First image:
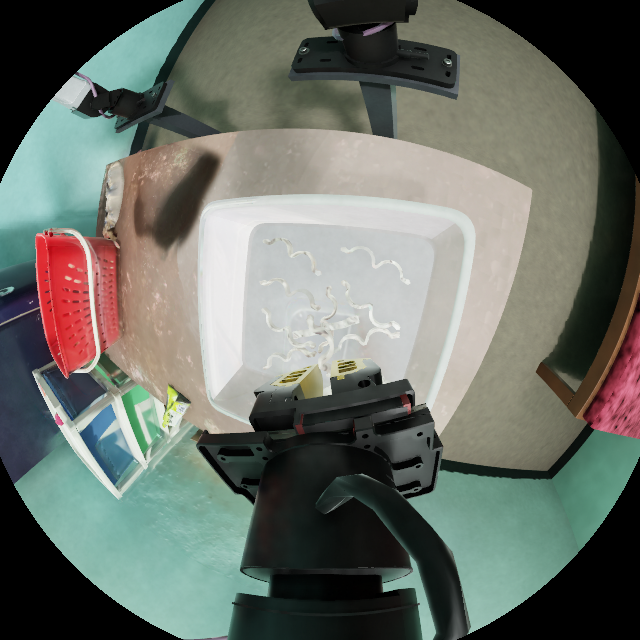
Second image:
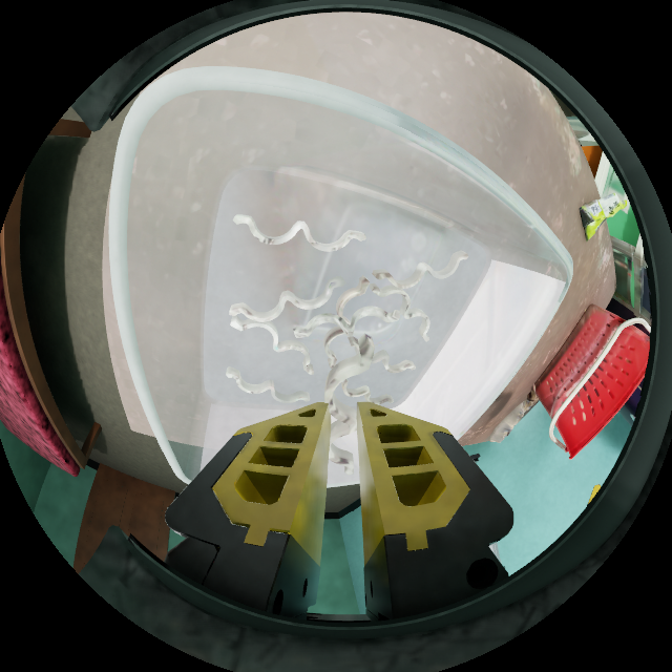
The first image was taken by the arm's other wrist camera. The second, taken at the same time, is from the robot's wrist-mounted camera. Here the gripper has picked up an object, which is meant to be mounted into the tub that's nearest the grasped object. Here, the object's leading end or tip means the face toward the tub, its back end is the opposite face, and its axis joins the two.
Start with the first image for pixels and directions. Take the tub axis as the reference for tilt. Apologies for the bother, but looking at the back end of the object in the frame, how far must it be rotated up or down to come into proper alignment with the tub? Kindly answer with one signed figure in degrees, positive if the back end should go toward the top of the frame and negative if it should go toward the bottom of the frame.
+7°
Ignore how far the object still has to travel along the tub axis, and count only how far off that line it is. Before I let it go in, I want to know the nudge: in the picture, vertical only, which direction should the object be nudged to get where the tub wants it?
Up
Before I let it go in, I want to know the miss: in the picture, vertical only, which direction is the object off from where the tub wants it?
Down
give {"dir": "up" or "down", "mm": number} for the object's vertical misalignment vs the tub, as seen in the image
{"dir": "down", "mm": 7}
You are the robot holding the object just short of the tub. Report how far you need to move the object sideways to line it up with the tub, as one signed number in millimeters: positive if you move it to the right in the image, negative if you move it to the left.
-24 mm
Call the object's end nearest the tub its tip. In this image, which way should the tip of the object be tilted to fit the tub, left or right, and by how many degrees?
Right, 15 degrees
